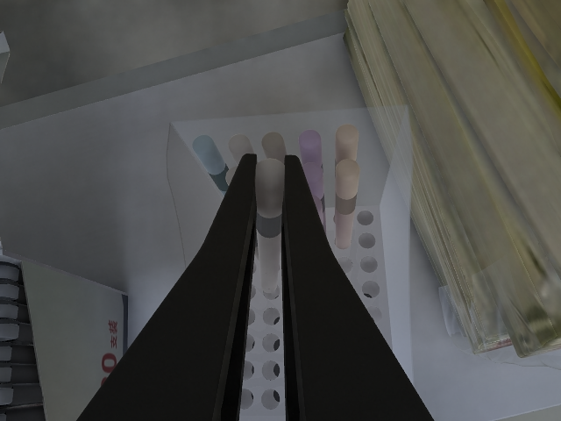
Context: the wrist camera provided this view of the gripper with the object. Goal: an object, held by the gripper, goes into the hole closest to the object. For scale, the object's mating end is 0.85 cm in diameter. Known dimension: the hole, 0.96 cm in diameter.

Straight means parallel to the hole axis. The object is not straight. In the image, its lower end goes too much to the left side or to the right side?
left

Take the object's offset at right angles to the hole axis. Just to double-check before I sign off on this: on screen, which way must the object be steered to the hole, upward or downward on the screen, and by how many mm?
Downward, 1.6 mm
